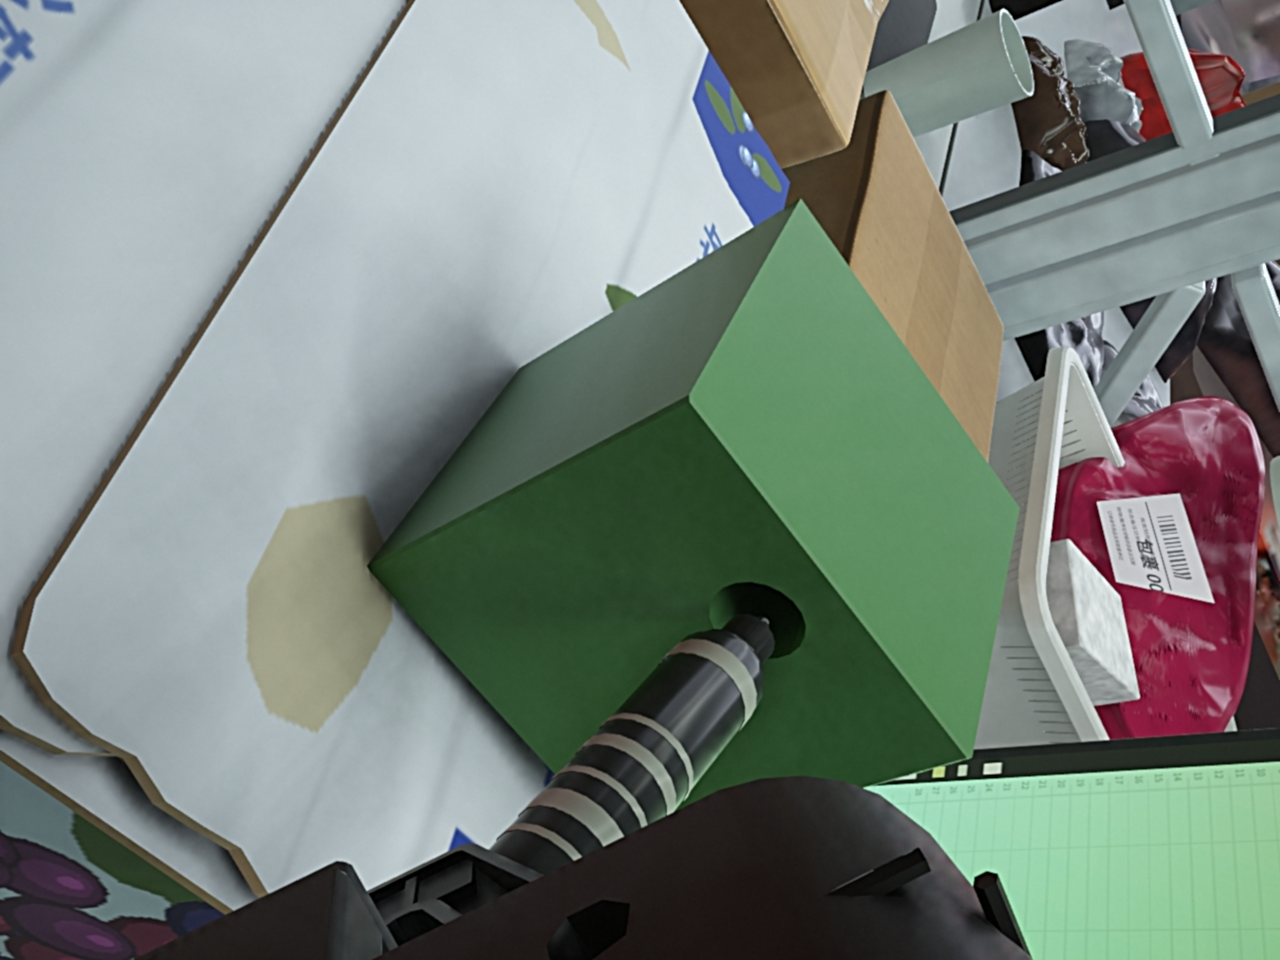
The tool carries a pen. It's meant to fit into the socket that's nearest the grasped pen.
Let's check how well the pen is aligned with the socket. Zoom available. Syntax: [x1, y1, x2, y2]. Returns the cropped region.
[500, 450, 990, 940]
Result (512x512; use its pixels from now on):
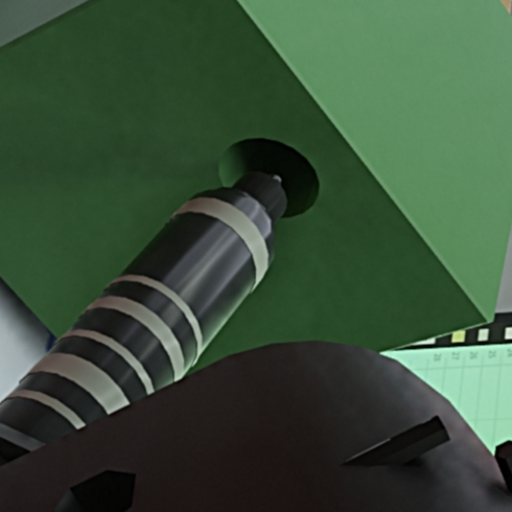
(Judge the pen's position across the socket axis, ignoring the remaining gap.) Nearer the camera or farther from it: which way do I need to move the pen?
Farther from it.
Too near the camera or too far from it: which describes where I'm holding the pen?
Too near the camera.
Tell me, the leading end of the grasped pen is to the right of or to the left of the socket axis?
right
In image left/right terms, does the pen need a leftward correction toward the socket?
Yes
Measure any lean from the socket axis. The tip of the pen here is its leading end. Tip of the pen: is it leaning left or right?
Right.
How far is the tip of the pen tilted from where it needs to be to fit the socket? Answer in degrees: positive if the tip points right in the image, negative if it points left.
+12.7°
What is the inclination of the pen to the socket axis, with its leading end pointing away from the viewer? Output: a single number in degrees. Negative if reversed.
2.3
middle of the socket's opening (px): (268, 178)
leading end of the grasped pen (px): (276, 177)
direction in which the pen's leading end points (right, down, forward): [0.51, -0.44, 0.74]
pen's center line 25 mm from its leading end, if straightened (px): (220, 320)
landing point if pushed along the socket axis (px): (280, 168)
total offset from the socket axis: 2.7 mm
